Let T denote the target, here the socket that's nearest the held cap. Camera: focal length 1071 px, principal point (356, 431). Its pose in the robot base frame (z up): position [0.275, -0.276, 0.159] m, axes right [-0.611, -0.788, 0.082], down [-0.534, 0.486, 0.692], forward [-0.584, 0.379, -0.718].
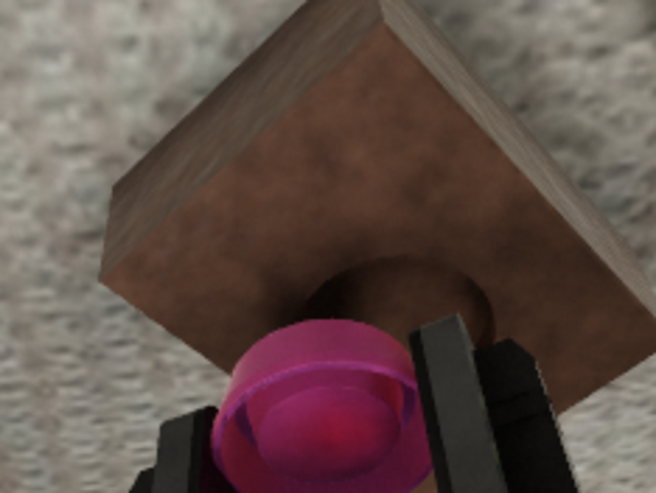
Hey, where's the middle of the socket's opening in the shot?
(394, 341)

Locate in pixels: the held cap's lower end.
(323, 388)

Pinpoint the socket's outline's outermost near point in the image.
(385, 257)

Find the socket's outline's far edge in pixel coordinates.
(401, 415)

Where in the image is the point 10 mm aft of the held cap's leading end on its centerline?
(330, 443)

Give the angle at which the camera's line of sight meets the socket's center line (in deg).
40°

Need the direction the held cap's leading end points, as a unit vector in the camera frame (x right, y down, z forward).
[-0.11, -0.73, 0.67]

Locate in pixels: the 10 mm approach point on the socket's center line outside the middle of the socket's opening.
(401, 383)

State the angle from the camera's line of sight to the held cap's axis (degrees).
45°

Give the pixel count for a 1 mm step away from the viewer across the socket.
4.9

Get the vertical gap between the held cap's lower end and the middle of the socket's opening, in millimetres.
24.6 mm

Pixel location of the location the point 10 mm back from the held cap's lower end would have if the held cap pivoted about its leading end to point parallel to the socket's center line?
(328, 440)

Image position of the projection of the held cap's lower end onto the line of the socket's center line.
(412, 450)

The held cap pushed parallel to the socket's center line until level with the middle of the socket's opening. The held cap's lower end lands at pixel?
(313, 280)

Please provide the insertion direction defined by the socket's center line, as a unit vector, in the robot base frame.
[0.00, 0.00, -1.00]

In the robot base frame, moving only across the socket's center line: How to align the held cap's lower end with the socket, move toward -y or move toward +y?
-y

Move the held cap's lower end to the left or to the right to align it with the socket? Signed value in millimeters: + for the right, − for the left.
11.1

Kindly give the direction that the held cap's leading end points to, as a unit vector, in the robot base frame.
[0.06, -0.02, -1.00]

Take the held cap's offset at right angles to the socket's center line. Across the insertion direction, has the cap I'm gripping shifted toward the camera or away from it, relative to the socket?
It has shifted toward the camera.

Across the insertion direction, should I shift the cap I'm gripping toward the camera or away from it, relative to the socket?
I should shift it away from the camera.

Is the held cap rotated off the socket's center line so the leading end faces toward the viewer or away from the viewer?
toward
